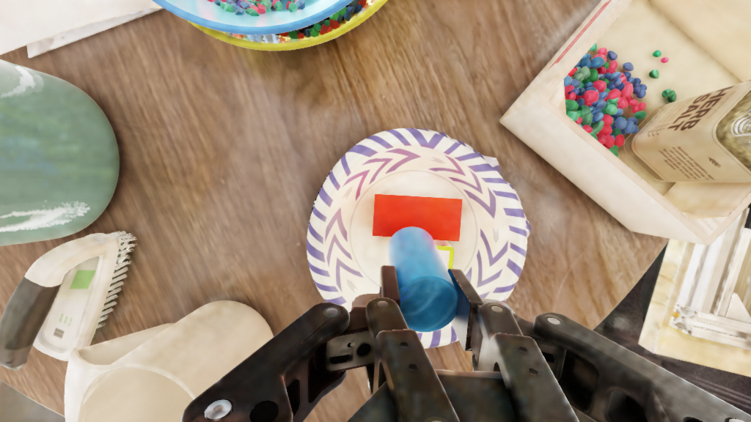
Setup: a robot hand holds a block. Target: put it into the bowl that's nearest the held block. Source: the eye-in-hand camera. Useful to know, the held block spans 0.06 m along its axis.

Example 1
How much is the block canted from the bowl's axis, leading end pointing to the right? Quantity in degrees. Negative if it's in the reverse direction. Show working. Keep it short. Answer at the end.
Leading end at [411, 248]
50 mm back along its center line: [423, 293]
If it were straight, that would be at [417, 268]
The difference has a component of 6.1 px to the right
At about 2.13 px/mm, that's 6.1 / 2.13 = 2.9 mm
Its rear end leans asin(2.9 / 50) = 3° that way, so its leading end points to the left
Answer: -3

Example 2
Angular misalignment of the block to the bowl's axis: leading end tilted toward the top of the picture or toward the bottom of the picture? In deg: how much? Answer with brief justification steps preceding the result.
Leading end at [411, 248]
50 mm back along its center line: [423, 293]
If it were straight, that would be at [417, 268]
The difference has a component of 25.1 px toward the bottom of the picture
At about 2.08 px/mm, that's 25.1 / 2.08 = 12.1 mm
Its rear end leans asin(12.1 / 50) = 14° that way, so its leading end points toward the top of the picture
Answer: up, 14°

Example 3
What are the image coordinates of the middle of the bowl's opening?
[413, 242]

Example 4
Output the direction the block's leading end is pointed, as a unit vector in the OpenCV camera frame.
[-0.01, -0.31, 0.95]

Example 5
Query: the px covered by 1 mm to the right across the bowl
1.5

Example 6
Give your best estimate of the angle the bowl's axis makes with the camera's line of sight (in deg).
11°

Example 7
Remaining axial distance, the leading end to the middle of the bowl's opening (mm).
Hard to tell from nearly end-on: roughly 12 to 36 mm. A side view would settle it.

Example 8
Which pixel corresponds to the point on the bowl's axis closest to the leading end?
[415, 247]

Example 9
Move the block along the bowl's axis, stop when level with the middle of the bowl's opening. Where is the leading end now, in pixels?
[409, 243]
